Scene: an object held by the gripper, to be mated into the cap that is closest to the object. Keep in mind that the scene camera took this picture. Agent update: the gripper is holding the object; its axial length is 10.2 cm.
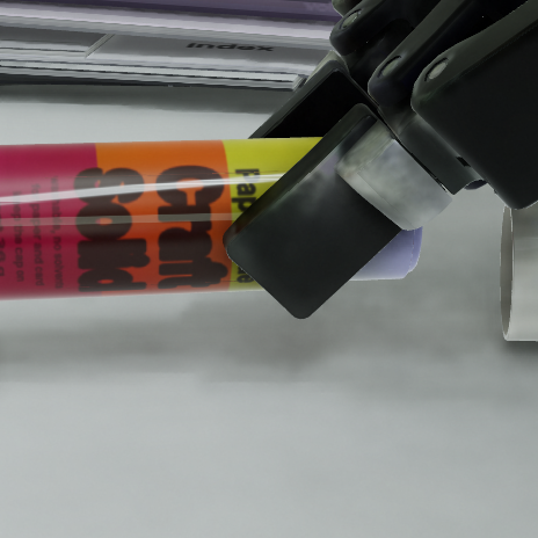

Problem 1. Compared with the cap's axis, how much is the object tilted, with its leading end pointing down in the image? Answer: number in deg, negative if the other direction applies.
-2
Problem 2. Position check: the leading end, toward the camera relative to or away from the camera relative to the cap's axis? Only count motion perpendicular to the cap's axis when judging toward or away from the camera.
toward
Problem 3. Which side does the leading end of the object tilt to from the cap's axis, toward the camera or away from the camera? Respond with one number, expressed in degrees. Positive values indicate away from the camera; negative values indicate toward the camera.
11
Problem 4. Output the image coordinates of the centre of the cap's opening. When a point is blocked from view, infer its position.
(506, 268)
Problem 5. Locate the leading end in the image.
(410, 209)
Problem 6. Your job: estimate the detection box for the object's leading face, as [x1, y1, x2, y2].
[396, 147, 424, 271]
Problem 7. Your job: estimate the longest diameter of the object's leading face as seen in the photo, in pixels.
124 px
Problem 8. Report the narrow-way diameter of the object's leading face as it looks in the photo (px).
27 px
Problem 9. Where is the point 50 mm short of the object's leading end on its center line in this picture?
(154, 218)
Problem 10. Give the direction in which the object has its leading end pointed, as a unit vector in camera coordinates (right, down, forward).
[0.98, -0.05, 0.19]
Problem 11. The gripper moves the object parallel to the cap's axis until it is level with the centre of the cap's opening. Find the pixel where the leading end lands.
(510, 210)
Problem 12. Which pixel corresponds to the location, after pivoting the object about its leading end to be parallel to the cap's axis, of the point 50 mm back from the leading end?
(155, 207)
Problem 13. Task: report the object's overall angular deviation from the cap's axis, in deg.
11°
